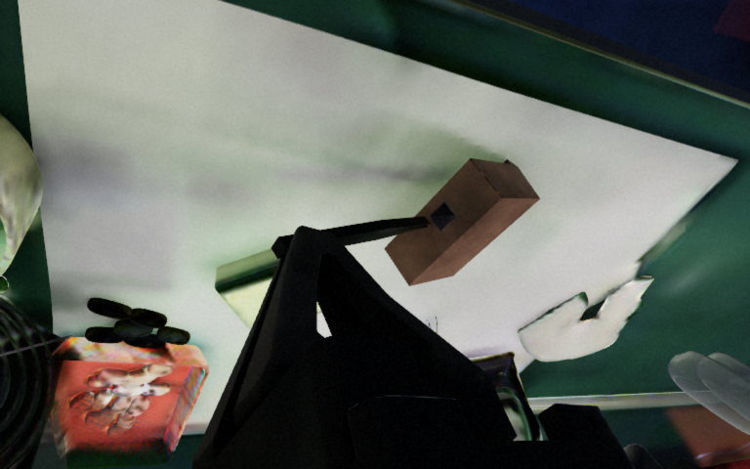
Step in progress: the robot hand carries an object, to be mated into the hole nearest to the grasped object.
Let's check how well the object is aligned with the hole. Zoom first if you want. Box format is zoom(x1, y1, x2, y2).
zoom(400, 170, 510, 280)
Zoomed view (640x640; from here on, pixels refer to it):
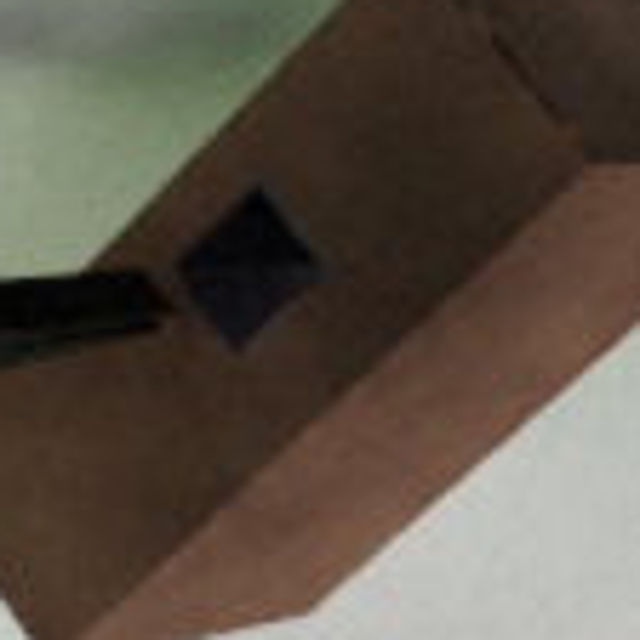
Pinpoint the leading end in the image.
(149, 299)
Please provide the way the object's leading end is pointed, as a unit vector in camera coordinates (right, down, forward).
[0.62, -0.12, 0.78]
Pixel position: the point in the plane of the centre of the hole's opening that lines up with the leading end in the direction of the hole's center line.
(160, 299)
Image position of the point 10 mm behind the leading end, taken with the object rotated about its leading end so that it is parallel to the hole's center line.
(80, 303)
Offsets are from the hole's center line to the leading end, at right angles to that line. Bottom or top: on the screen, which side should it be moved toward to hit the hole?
top
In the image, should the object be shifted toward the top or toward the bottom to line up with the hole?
Toward the top
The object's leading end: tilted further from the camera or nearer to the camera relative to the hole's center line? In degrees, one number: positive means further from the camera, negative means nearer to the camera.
1
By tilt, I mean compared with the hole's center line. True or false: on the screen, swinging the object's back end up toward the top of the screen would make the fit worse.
False
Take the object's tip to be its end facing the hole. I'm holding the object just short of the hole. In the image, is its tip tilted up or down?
Up
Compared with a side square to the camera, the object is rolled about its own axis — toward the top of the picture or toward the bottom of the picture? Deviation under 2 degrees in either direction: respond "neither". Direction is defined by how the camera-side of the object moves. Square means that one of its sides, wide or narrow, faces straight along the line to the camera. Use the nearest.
Up
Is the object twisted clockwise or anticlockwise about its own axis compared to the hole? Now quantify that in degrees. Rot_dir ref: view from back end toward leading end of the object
1 degree anticlockwise
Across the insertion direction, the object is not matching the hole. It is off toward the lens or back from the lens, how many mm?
Back from the lens, 8.5 mm.
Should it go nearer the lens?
Yes
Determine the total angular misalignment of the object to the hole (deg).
4
